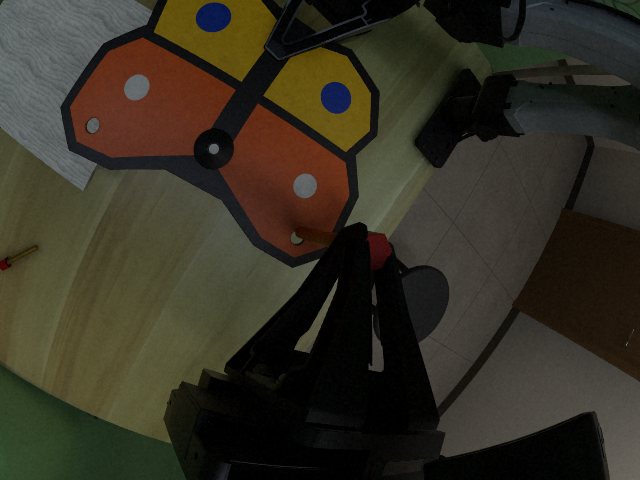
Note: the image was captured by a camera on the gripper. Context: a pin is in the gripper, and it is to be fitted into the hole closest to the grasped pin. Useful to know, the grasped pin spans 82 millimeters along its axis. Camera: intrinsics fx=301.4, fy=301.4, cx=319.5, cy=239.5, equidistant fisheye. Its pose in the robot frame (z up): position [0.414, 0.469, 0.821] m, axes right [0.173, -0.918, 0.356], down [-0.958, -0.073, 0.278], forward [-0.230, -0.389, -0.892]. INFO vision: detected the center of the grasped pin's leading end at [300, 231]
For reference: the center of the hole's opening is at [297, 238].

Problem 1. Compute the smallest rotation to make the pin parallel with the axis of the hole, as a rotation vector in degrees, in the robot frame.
[-4, -9, 0]
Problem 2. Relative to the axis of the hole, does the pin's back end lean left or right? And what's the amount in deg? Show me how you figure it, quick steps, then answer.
Leading end at [300, 231]
50 mm back along its center line: [338, 242]
If it were straight, that would be at [329, 257]
The difference has a component of 9.3 px right
At about 1.84 px/mm, that's 9.3 / 1.84 = 5.1 mm
Its back end leans asin(5.1 / 50) = 6° that way, so its leading end points left
Answer: right, 6°
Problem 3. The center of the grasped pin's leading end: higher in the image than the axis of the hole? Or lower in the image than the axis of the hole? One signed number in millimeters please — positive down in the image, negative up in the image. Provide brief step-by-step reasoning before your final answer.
Leading end at [300, 231], hole at [297, 238]
Gap along the axis ≈ 3.7 mm
Pushed straight in, it lands at [298, 230]
Its miss has a component of 7.5 px up in the image
Scale that way ≈ 1.45 px/mm
Offset = 7.5 / 1.45 = 5.2 mm
Answer: -5.2
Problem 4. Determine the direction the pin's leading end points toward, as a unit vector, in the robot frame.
[-0.16, 0.07, -0.98]
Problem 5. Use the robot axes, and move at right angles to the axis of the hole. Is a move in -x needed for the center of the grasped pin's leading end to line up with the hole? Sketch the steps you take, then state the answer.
Move right ≈ -0.6 mm, along [0.19, -0.98, 0.00]
Move down in the image ≈ 5.2 mm, along [-0.98, -0.19, 0.00]
x: -0.6 × 0.19 + 5.2 × -0.98 = -5.2 mm
Answer: yes
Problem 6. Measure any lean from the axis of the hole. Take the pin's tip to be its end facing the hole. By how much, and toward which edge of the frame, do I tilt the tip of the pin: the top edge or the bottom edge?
8° toward the top edge
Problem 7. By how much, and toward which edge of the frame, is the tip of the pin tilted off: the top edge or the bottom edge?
8° toward the bottom edge
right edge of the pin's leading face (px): [305, 231]
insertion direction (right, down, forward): [-0.36, -0.28, 0.89]
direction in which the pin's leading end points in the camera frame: [-0.44, -0.13, 0.89]
